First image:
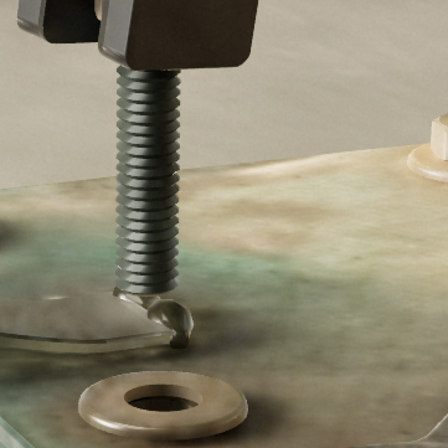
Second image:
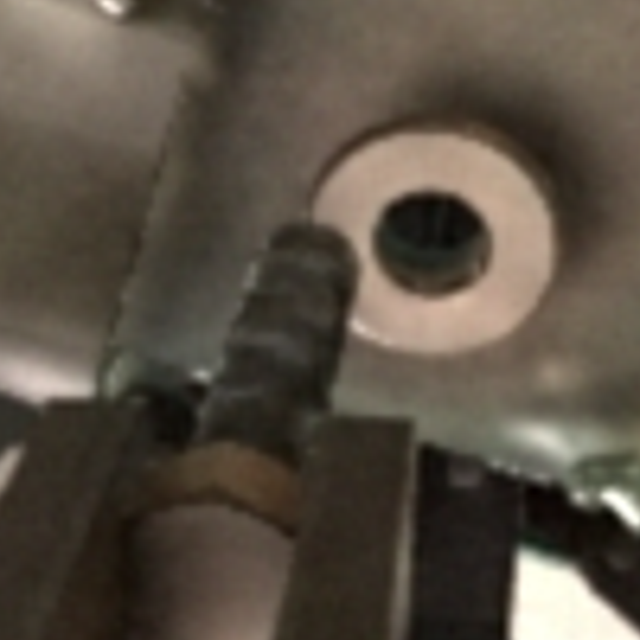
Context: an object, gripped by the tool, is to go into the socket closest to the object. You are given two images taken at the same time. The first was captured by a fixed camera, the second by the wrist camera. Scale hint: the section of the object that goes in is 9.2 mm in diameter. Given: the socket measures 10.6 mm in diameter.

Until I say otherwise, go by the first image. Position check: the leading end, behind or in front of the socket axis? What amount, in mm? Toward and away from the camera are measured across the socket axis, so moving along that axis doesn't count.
behind, 9.6 mm
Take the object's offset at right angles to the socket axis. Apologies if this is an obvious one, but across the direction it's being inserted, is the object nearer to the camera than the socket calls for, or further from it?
further
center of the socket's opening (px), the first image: (163, 398)
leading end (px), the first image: (146, 288)
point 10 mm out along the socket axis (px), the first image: (164, 331)
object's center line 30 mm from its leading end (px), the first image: (148, 86)
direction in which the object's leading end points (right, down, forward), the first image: [0.01, 0.94, 0.35]
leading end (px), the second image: (310, 263)
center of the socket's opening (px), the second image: (432, 244)
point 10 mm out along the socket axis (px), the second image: (419, 295)
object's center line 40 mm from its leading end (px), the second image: (228, 536)
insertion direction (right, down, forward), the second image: [0.09, -0.41, 0.91]
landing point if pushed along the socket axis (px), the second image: (332, 196)
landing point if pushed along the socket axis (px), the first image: (145, 374)
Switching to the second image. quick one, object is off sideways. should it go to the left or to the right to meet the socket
to the right
